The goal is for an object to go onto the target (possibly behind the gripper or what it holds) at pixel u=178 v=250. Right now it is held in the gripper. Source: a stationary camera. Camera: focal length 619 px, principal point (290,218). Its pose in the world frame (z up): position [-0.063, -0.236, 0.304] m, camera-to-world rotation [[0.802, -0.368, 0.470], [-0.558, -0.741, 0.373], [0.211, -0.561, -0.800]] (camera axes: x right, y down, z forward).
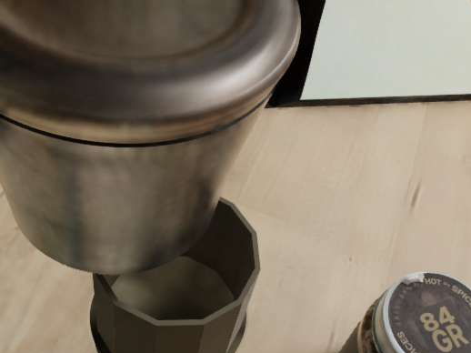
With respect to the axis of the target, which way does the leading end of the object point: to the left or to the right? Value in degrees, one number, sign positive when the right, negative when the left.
-1
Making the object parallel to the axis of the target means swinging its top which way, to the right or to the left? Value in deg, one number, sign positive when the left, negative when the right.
1
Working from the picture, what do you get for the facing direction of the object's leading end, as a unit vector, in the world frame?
[-0.03, 0.00, -1.00]
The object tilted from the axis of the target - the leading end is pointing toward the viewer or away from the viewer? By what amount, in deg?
1° toward
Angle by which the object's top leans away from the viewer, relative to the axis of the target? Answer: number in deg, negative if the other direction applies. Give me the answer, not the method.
1
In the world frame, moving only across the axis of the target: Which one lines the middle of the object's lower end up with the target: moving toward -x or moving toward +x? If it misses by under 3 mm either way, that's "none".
+x
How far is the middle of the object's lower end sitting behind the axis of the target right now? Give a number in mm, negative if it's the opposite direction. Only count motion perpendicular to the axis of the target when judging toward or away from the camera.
10.4
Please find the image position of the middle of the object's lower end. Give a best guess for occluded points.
(117,191)
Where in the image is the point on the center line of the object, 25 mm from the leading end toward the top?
(118,120)
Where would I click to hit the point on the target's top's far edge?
(179,183)
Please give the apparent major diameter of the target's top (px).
168
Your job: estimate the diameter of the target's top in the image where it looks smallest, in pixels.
141
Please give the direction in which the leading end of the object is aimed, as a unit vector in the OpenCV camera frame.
[-0.23, 0.57, 0.79]
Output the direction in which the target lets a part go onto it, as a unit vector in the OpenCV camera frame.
[-0.21, 0.56, 0.80]
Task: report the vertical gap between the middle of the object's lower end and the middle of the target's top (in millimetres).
9.9
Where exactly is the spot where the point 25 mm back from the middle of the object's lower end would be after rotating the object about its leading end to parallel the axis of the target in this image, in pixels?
(115,121)
